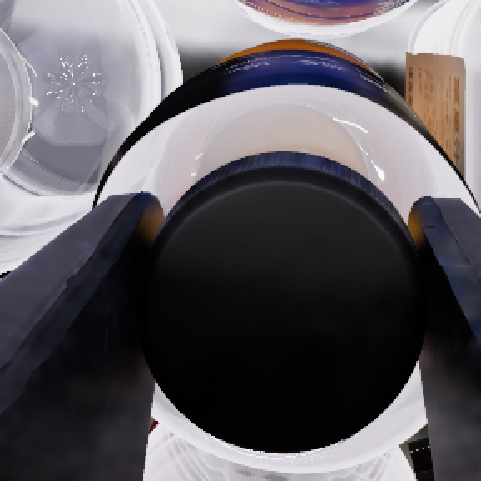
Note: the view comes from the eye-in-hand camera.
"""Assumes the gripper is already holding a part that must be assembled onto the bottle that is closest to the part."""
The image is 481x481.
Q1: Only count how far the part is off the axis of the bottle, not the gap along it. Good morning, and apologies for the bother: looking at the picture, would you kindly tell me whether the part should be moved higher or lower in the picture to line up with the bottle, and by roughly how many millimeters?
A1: Lower, by 8.4 mm

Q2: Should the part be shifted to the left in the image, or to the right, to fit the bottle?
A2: It should be shifted to the left.

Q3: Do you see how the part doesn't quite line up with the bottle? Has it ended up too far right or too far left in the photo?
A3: It's ended up too far right.

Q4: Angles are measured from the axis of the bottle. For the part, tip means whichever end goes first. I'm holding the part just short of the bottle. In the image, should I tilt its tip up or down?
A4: Down

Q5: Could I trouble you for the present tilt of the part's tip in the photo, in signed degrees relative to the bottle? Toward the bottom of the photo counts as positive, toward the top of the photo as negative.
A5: -3°
